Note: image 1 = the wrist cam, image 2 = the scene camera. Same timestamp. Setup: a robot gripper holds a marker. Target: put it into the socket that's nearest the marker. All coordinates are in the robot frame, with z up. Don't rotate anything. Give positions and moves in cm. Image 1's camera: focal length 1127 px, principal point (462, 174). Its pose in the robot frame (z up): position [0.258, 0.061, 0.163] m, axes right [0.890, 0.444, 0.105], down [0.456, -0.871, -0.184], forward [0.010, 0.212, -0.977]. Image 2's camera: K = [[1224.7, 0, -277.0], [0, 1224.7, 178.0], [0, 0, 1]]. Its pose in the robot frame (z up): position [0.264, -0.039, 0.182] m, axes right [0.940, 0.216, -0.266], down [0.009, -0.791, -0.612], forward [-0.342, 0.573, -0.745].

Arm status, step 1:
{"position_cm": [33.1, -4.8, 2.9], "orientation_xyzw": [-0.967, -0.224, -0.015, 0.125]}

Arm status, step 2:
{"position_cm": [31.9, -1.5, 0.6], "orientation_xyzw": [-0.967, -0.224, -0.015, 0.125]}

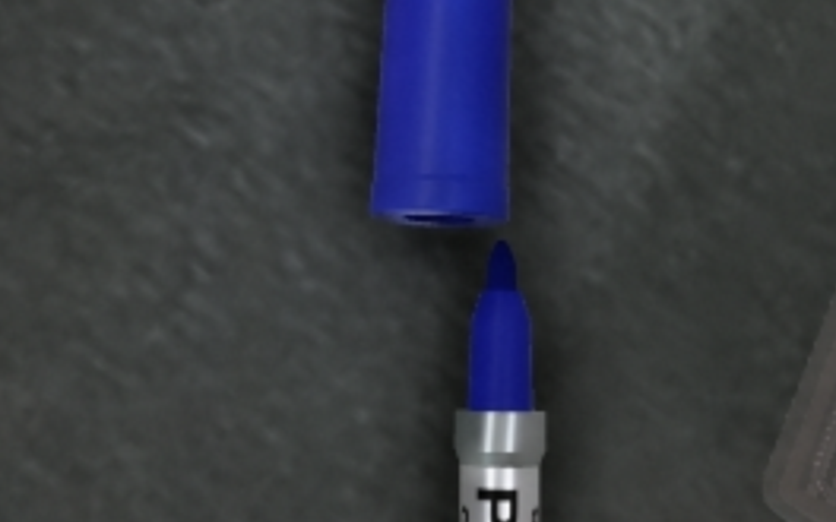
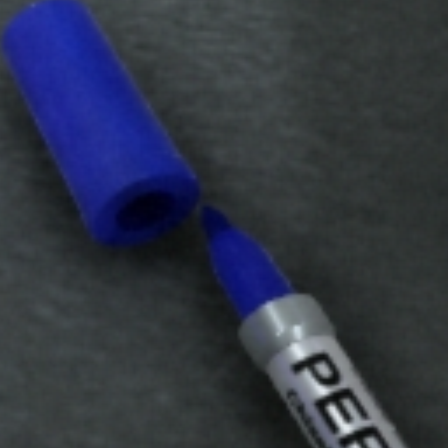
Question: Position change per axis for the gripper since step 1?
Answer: [-1.2, 3.3, -2.3]
